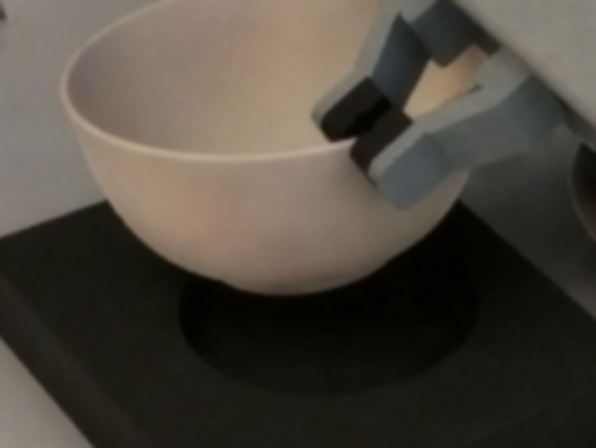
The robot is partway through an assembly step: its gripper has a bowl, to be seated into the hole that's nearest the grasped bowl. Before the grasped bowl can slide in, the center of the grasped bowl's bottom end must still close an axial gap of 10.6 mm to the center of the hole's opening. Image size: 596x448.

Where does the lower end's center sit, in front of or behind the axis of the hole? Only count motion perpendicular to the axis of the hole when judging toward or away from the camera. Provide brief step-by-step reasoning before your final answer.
Lower end at (302, 248), hole at (329, 301)
Gap along the axis ≈ 10.6 mm
Pushed straight in, it lands at (304, 279)
Its miss has a component of 24.5 px away from the viewer
Scale that way ≈ 2.1 px/mm
Offset = 24.5 / 2.1 = 11.7 mm
Answer: behind

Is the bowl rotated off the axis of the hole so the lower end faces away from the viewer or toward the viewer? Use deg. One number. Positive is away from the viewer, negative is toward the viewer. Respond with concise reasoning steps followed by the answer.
Lower end at (302, 248)
50 mm back along its center line: (281, 86)
If it were straight, that would be at (291, 96)
The difference has a component of 12.4 px away from the viewer
At about 1.96 px/mm, that's 12.4 / 1.96 = 6.3 mm
Its top leans asin(6.3 / 50) = 7° that way, so its lower end points toward the viewer
Answer: -7

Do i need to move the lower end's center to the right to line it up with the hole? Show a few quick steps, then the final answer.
Lower end at (302, 248), hole at (329, 301)
Gap along the axis ≈ 10.6 mm
Pushed straight in, it lands at (304, 279)
Its miss has a component of 23.5 px to the left
Scale that way ≈ 3.59 px/mm
Offset = 23.5 / 3.59 = 6.5 mm
Answer: yes

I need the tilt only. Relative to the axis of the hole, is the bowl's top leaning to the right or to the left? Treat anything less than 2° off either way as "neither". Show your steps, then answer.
Lower end at (302, 248)
50 mm back along its center line: (281, 86)
If it were straight, that would be at (291, 96)
The difference has a component of 9.2 px to the left
At about 3.71 px/mm, that's 9.2 / 3.71 = 2.5 mm
Its top leans asin(2.5 / 50) = 3° that way, so its lower end points to the right
Answer: left

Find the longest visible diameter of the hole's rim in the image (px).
302

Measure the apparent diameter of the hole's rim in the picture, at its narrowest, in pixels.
178

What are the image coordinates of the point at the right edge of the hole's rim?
(480, 291)

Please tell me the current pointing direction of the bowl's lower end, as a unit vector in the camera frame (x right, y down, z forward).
[0.08, 0.88, 0.46]
